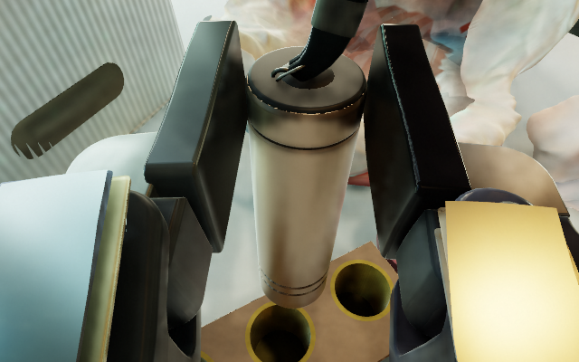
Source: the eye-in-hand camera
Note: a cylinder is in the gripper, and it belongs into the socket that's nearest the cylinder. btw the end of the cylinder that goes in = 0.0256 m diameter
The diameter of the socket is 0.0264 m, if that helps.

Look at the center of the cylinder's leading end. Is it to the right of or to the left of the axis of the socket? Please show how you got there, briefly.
Lower end at [292, 277], socket at [280, 334]
Gap along the axis ≈ 32.1 mm
Pushed straight in, it lands at [290, 308]
Its miss has a component of 8.9 px to the right
Scale that way ≈ 2.25 px/mm
Offset = 8.9 / 2.25 = 4.0 mm
=> right

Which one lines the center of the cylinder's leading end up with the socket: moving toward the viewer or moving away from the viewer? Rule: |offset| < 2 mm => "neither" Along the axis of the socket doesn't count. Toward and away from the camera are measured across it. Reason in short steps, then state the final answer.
Lower end at [292, 277], socket at [280, 334]
Gap along the axis ≈ 32.1 mm
Pushed straight in, it lands at [290, 308]
Its miss has a component of 26.2 px away from the viewer
Scale that way ≈ 2.29 px/mm
Offset = 26.2 / 2.29 = 11.4 mm
=> toward

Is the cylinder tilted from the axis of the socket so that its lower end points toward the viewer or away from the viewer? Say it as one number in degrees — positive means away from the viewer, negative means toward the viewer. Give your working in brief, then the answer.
If it were straight, the cylinder would be seen about 25° from end-on
It's seen about 27° from end-on
Its top leans 27 - 25 = 2° away from the viewer, so its lower end points toward the viewer
=> -2

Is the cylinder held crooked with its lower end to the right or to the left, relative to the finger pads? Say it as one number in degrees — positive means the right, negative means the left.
-2
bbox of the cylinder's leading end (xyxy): [259, 248, 325, 309]
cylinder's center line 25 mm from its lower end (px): [295, 241]
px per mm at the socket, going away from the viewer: 2.4
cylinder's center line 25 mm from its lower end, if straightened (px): [294, 244]
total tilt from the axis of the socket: 2°
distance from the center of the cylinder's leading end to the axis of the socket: 12.1 mm
